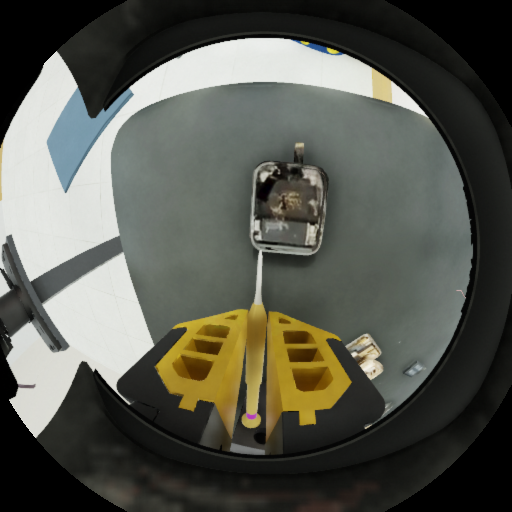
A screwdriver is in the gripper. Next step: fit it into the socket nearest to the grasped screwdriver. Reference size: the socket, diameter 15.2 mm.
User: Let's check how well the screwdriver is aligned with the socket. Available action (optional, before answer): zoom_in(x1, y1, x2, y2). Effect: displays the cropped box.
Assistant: zoom_in(190, 380, 290, 480)
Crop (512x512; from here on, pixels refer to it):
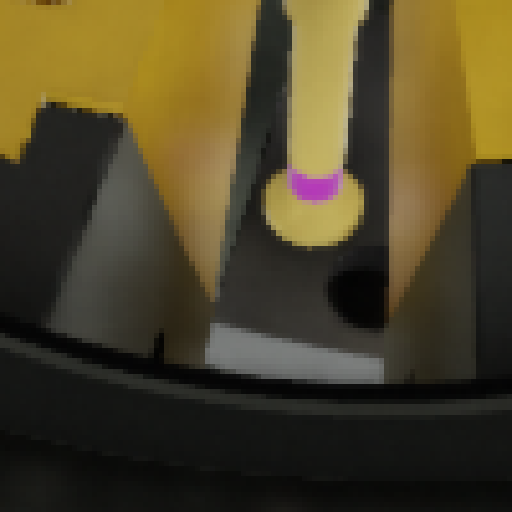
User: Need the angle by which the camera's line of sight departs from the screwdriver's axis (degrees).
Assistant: 31.1°
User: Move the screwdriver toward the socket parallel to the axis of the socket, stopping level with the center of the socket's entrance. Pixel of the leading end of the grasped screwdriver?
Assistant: (306, 233)
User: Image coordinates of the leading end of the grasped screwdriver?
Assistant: (313, 212)
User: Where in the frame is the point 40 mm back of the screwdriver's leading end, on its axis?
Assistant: (322, 53)
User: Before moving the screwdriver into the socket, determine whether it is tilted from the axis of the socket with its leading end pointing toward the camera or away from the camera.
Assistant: Toward
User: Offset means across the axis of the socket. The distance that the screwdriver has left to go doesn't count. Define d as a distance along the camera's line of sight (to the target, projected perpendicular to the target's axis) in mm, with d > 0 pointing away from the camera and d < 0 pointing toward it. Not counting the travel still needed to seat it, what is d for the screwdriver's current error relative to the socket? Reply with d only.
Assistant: 5.1
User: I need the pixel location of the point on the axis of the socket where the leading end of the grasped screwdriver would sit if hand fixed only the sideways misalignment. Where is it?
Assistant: (387, 268)
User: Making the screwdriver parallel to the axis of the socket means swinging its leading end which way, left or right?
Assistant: Left
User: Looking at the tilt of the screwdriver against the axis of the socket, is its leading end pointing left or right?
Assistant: Right
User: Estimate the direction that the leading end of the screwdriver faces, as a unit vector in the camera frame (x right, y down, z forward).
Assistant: [-0.04, 0.98, 0.19]
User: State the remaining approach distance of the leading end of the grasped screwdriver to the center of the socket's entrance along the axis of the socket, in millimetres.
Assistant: Hard to tell at this size: about 0 to 15 mm. A closer look would help.
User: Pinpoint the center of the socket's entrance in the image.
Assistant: (376, 287)
